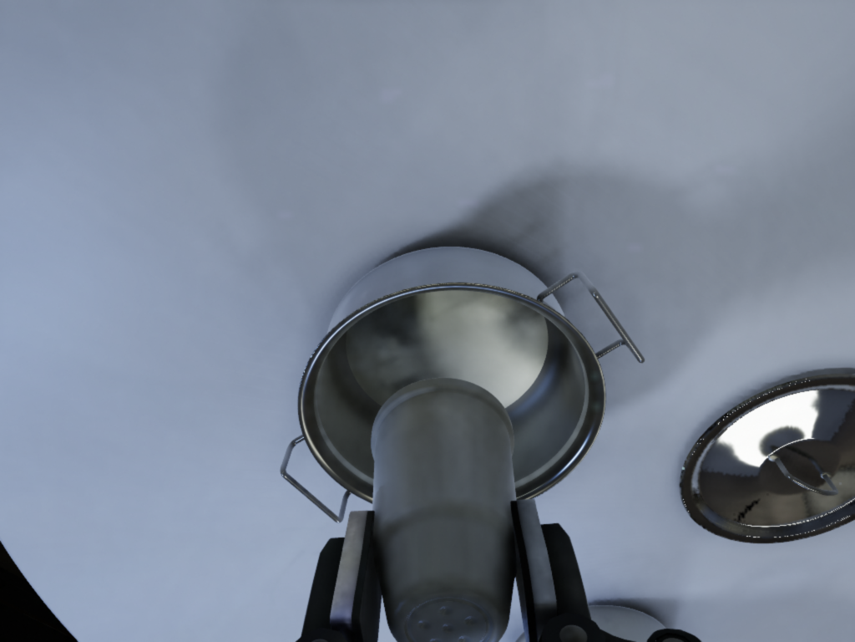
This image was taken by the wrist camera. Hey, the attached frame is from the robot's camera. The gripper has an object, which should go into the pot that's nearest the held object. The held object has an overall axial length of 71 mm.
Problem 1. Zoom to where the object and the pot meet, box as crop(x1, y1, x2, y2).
crop(90, 132, 600, 642)
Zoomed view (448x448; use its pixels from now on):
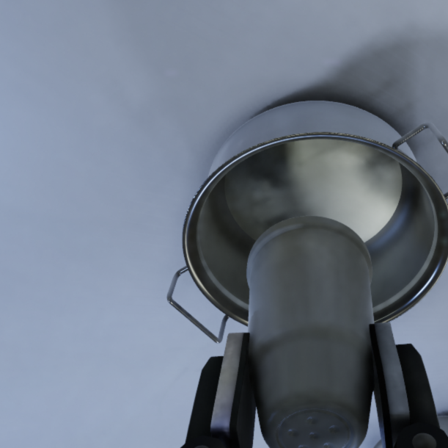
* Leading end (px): (309, 267)
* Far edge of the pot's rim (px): (322, 336)
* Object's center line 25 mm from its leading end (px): (310, 312)
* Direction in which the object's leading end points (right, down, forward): [0.00, -0.44, 0.90]
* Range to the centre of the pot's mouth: 20.9 cm
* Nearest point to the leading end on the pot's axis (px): (318, 256)
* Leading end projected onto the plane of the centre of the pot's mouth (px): (308, 260)
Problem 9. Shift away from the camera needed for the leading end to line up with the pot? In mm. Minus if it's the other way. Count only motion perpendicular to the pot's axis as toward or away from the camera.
-5.2
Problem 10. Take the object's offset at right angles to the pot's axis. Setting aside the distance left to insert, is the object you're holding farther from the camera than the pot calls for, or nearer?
Farther
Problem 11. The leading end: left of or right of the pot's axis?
Left
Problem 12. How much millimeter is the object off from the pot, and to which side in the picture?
3.5 mm to the left
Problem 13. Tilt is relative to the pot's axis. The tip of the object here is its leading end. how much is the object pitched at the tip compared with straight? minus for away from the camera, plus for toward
-7°
